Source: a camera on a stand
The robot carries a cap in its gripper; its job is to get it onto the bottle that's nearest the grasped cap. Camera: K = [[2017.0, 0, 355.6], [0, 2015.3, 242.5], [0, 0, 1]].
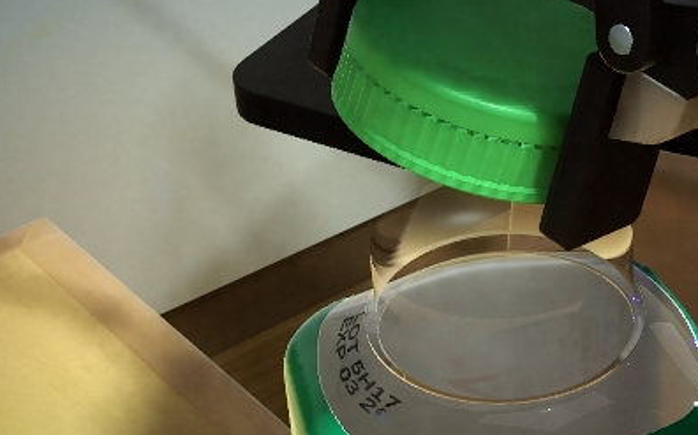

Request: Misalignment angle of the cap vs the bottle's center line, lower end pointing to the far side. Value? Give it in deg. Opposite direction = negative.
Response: -4
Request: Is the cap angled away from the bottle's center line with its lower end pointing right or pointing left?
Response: left
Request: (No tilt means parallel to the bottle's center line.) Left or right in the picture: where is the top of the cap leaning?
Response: Right
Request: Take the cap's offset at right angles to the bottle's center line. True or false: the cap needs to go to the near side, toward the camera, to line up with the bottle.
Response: True
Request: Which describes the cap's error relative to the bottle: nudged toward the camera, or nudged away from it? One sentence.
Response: It's nudged away from the camera.
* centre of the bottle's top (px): (504, 307)
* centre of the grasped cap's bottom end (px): (483, 121)
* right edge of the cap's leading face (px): (634, 153)
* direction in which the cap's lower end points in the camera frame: [-0.22, 0.83, 0.51]
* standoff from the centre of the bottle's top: 43 mm
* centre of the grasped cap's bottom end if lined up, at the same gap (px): (495, 123)
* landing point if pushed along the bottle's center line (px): (493, 303)
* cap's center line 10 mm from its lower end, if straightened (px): (481, 75)
